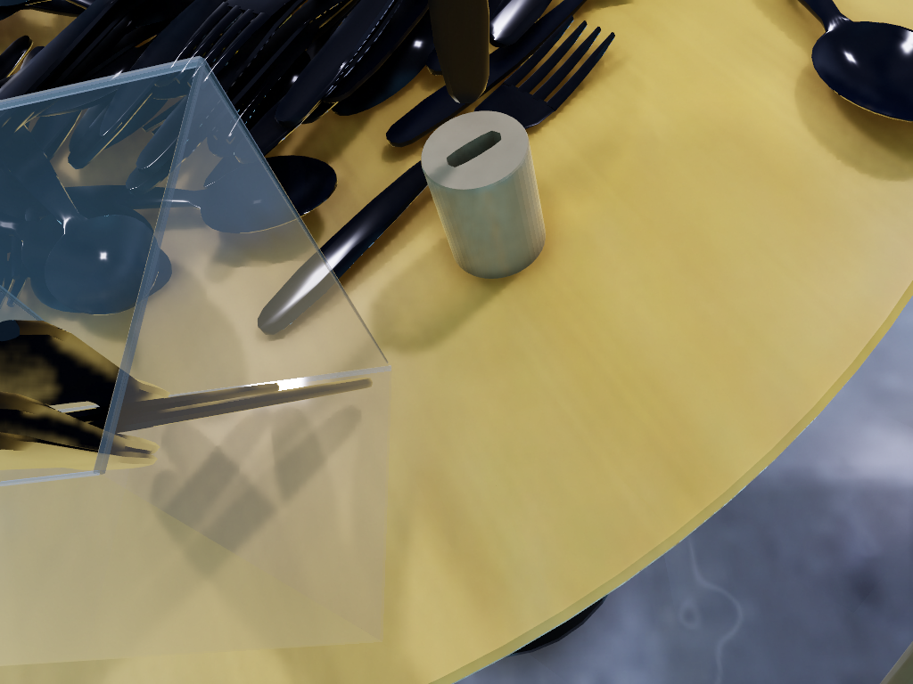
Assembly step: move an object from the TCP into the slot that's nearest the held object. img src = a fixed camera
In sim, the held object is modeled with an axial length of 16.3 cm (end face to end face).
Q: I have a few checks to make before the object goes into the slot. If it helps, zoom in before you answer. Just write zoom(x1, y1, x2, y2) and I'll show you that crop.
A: zoom(330, 0, 610, 280)
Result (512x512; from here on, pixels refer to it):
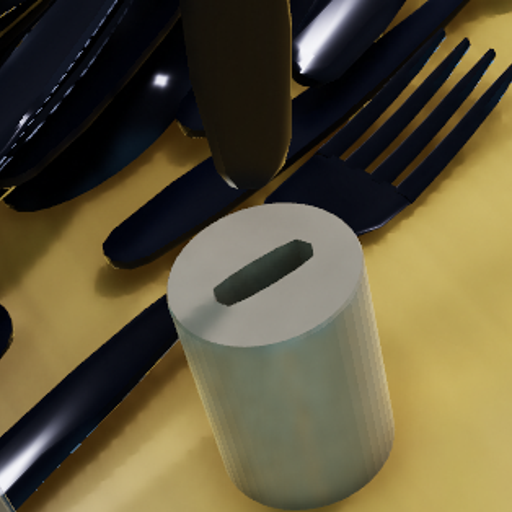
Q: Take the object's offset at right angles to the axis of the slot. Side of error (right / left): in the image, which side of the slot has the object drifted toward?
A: Right
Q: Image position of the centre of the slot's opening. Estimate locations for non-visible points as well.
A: [263, 272]
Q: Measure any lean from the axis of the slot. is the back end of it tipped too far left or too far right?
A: right
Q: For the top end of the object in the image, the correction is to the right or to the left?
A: left
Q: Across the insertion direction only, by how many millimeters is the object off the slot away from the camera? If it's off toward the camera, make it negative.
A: +2.8 mm
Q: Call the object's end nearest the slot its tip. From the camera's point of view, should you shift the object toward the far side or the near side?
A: The near side
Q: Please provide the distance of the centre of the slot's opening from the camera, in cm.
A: 19.3 cm
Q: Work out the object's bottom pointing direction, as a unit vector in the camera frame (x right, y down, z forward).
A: [0.14, 0.45, 0.88]
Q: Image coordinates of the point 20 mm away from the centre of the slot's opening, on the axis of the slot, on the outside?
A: [231, 153]
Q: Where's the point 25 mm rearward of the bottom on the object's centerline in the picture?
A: [232, 17]
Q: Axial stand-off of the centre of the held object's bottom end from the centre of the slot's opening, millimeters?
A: 12.7 mm
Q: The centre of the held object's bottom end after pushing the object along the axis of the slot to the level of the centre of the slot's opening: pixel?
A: [277, 253]
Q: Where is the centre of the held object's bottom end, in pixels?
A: [259, 180]
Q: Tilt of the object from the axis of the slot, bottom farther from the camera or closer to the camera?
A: farther
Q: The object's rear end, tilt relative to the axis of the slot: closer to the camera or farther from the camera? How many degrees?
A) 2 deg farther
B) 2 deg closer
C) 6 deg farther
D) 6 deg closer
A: D
